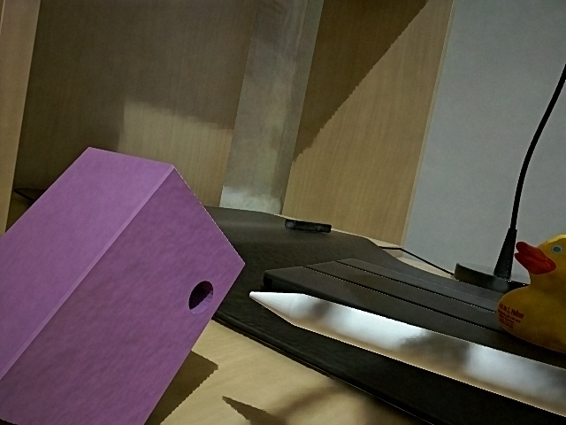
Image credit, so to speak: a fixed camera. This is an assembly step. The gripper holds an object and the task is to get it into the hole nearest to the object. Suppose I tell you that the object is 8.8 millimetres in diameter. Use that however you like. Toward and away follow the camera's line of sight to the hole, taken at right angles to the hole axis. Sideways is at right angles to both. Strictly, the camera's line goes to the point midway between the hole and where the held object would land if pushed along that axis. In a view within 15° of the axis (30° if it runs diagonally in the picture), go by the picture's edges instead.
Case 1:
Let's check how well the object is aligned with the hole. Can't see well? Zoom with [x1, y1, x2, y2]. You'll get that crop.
[170, 160, 370, 360]
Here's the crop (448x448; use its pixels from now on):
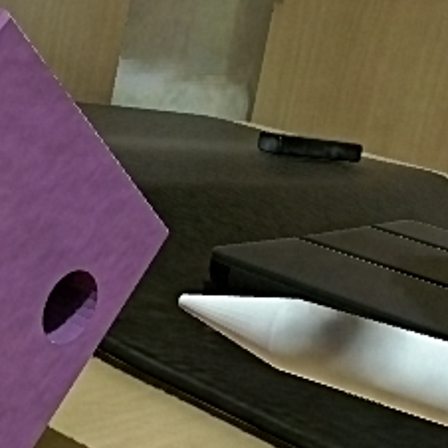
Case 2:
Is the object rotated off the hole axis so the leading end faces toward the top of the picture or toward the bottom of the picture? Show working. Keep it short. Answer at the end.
Leading end at [180, 300]
30 mm back along its center line: [383, 363]
If it were straight, that would be at [379, 378]
The difference has a component of 15.6 px toward the top of the picture
At about 8.72 px/mm, that's 15.6 / 8.72 = 1.8 mm
Its back end leans asin(1.8 / 30) = 3° that way, so its leading end points toward the bottom of the picture
Answer: down
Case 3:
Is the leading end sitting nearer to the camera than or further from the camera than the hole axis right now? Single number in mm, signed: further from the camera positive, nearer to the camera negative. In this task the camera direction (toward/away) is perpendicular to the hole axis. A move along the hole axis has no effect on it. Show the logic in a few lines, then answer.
Leading end at [180, 300], hole at [70, 307]
Gap along the axis ≈ 15.6 mm
Pushed straight in, it lands at [95, 266]
Its miss has a component of 6.6 px further from the camera
Scale that way ≈ 4.49 px/mm
Offset = 6.6 / 4.49 = 1.5 mm
Answer: 1.5
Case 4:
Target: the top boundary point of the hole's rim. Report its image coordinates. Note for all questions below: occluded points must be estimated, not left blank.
[86, 271]
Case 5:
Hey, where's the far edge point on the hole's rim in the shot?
[92, 315]
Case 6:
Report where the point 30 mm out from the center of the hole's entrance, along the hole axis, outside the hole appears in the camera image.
[244, 382]
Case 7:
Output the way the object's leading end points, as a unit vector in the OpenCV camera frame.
[-0.83, -0.14, 0.54]
